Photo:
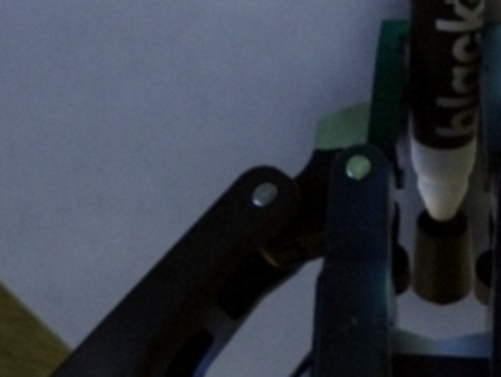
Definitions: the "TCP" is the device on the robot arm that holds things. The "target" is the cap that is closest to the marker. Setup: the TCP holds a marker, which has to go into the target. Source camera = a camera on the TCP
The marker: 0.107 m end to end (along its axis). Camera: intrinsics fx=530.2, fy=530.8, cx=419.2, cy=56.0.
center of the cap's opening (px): (442,221)
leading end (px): (442,211)
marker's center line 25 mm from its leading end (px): (443,141)
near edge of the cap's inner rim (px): (442,238)
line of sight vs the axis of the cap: 52°
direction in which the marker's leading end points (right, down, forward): [0.01, 0.90, 0.43]
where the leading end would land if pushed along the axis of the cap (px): (442,218)
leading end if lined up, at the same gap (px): (442,214)

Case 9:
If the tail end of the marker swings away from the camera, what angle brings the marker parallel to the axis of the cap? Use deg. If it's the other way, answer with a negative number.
+4

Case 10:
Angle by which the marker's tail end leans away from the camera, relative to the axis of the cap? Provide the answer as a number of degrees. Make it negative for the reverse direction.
-4

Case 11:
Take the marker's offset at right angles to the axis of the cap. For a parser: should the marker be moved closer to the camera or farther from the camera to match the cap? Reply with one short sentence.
It should be moved closer to the camera.

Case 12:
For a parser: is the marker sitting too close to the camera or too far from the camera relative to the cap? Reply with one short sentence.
It is too far from the camera.

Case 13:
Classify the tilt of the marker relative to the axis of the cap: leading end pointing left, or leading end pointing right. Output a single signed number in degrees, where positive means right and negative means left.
0
